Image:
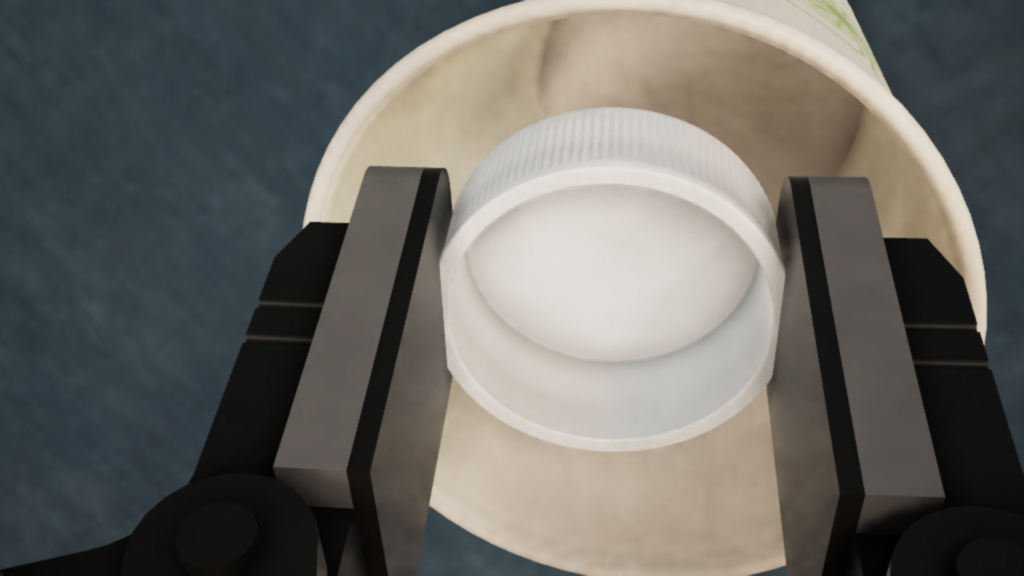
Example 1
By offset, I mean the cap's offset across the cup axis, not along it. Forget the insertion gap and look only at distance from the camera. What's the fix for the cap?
Move it away from the camera.
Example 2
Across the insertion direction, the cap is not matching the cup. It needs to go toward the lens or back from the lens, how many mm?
Back from the lens, 13.9 mm.
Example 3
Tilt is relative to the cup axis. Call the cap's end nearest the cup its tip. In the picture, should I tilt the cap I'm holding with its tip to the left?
No
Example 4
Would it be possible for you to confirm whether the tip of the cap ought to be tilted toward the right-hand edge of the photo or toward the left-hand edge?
It ought to be tilted toward the right-hand edge.
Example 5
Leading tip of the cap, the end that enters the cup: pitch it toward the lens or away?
Away
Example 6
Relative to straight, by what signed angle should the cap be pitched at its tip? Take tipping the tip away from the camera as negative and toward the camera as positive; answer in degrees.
-5.9°
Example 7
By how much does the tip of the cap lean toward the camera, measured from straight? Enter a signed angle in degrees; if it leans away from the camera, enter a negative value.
5.9°
